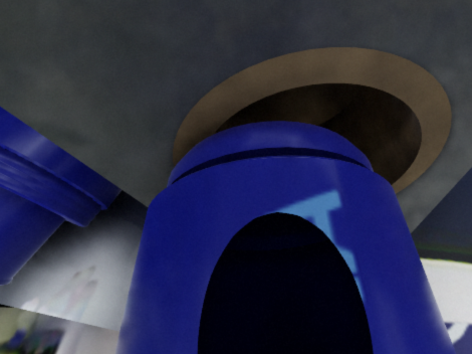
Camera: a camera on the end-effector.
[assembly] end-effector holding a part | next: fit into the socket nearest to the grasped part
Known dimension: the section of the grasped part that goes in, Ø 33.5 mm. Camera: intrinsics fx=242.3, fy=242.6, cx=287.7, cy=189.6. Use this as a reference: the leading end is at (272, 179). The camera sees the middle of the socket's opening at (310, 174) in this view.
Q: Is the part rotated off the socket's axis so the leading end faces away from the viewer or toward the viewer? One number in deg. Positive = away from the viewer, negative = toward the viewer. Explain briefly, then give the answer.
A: If it were straight, the part would be seen about 57° from end-on
It's seen about 59° from end-on
Its back end leans 59 - 57 = 2° away from the viewer, so its leading end points toward the viewer
Final answer: -2

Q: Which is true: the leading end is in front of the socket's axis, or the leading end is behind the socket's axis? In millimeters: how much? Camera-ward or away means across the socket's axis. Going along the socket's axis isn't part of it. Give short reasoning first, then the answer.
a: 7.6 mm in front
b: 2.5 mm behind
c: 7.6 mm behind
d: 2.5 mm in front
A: Leading end at (272, 179), socket at (310, 174)
Gap along the axis ≈ 1.5 mm
Pushed straight in, it lands at (272, 171)
Its miss has a component of 8.6 px toward the viewer
Scale that way ≈ 3.4 px/mm
Offset = 8.6 / 3.4 = 2.5 mm
Final answer: d

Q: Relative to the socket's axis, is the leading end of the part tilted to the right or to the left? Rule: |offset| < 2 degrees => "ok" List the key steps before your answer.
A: Leading end at (272, 179)
20 mm back along its center line: (284, 323)
If it were straight, that would be at (285, 323)
The difference has a component of 2.4 px to the left
At about 8.48 px/mm, that's 2.4 / 8.48 = 0.3 mm
Its back end leans asin(0.3 / 20) = 1° that way, so its leading end points to the right
Final answer: ok

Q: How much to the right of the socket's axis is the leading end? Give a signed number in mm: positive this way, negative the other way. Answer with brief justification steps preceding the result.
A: Leading end at (272, 179), socket at (310, 174)
Gap along the axis ≈ 1.5 mm
Pushed straight in, it lands at (272, 171)
Its miss has a component of 37.7 px to the left
Scale that way ≈ 6.07 px/mm
Offset = 37.7 / 6.07 = 6.2 mm
Final answer: -6.2

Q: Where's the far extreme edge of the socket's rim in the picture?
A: (311, 216)

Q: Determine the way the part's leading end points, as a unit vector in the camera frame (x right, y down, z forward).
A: [-0.10, -0.88, 0.47]

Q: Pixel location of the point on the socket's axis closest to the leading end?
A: (312, 182)

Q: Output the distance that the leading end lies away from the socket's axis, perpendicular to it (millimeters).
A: 6.7
